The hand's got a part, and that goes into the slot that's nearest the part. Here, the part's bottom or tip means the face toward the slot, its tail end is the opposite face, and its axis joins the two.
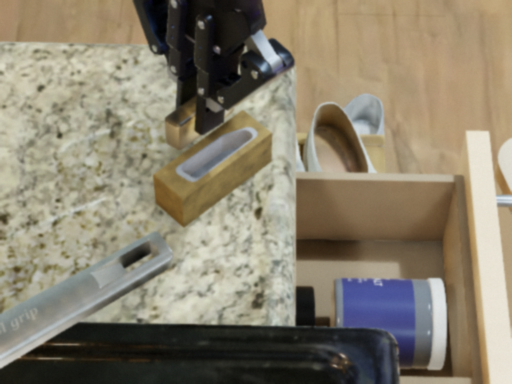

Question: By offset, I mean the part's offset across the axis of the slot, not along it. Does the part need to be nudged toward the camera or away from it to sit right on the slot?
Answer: Toward it
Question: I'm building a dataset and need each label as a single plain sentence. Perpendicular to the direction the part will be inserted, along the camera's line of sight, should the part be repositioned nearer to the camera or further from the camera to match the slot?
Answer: It should be repositioned nearer to the camera.
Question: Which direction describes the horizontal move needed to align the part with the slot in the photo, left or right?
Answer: Right
